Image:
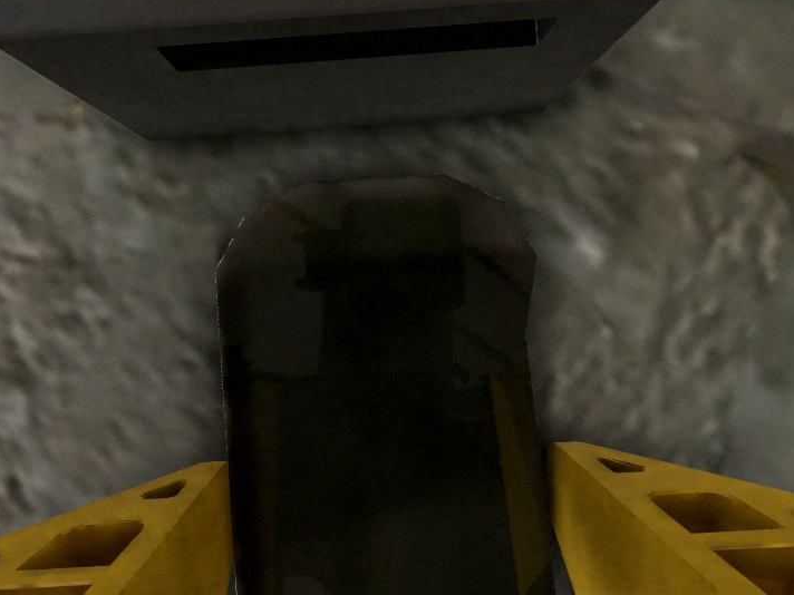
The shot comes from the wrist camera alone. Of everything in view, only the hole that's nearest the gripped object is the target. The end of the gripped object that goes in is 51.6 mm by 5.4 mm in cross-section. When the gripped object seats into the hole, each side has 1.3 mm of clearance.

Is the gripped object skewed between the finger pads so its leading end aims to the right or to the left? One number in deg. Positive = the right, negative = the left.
-1

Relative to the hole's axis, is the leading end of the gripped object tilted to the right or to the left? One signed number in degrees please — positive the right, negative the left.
0

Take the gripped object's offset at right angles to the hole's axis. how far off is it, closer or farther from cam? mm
farther, 19 mm

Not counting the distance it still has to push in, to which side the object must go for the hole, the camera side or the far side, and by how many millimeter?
To the camera side, 19 mm.

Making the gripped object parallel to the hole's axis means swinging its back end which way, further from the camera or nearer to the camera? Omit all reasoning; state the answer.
Nearer

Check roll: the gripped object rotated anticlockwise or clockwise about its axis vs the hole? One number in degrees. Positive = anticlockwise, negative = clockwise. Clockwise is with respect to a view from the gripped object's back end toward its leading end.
1
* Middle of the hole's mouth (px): [358, 46]
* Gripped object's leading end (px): [368, 178]
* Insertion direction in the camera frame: [-0.08, -1.00, 0.01]
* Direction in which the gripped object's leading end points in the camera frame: [-0.08, -1.00, -0.02]
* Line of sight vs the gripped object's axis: 80°
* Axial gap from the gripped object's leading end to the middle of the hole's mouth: 15 mm
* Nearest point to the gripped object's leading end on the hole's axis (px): [366, 150]
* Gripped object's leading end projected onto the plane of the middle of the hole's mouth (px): [361, 96]
